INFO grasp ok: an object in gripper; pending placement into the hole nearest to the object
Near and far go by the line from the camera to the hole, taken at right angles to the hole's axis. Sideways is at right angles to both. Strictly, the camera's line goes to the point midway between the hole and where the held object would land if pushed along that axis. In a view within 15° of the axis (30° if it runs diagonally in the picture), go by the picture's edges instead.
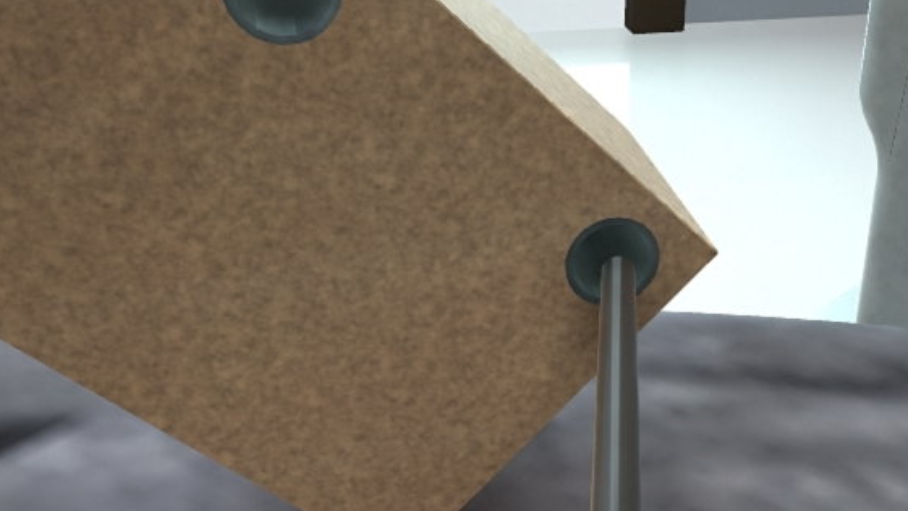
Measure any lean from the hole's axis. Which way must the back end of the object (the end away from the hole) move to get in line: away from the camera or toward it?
Away from the camera
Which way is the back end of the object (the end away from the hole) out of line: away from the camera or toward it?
Toward it
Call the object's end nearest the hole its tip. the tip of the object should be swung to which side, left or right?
left
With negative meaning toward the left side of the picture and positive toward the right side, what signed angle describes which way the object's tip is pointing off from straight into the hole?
+13°
